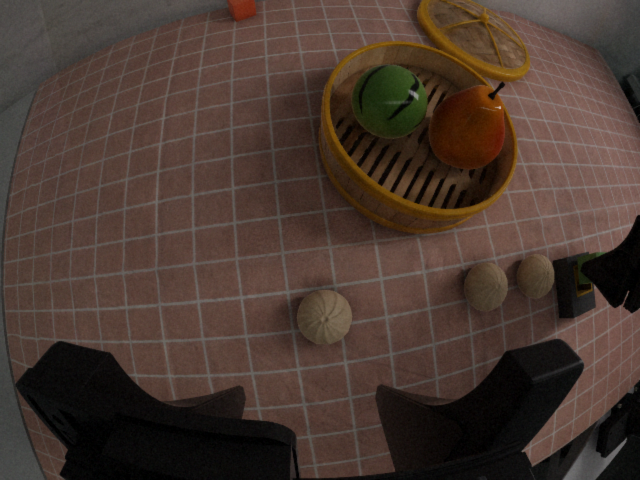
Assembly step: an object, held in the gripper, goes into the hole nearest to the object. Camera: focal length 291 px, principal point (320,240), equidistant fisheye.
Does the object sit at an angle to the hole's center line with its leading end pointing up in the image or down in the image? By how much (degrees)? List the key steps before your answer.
Leading end at (585,270)
10 mm back along its center line: (590,269)
If it were straight, that would be at (590,269)
The difference has a component of 0.1 px up in the image
At about 0.79 px/mm, that's 0.1 / 0.79 = 0.1 mm
Its rear end leans asin(0.1 / 10) = 1° that way, so its leading end points down in the image
Final answer: down, 1°
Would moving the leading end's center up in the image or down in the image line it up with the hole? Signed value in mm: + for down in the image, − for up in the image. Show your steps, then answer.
Leading end at (585,270), hole at (583,278)
Gap along the axis ≈ 7.5 mm
Pushed straight in, it lands at (581,271)
Its miss has a component of 7.9 px up in the image
Scale that way ≈ 0.76 px/mm
Offset = 7.9 / 0.76 = 10.4 mm
Final answer: +10.4
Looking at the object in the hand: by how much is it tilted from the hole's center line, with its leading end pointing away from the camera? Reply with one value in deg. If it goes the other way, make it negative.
0
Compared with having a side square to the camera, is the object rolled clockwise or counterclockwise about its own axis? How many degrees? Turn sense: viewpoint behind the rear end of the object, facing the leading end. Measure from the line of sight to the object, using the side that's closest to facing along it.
clockwise, 4°
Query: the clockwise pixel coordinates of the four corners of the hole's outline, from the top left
(574,267), (588,263), (591,289), (577,294)
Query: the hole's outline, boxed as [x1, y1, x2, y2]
[574, 263, 591, 294]
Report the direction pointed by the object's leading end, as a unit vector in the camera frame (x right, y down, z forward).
[-0.03, 0.20, 0.98]
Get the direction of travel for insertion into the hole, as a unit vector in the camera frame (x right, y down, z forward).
[-0.03, 0.19, 0.98]
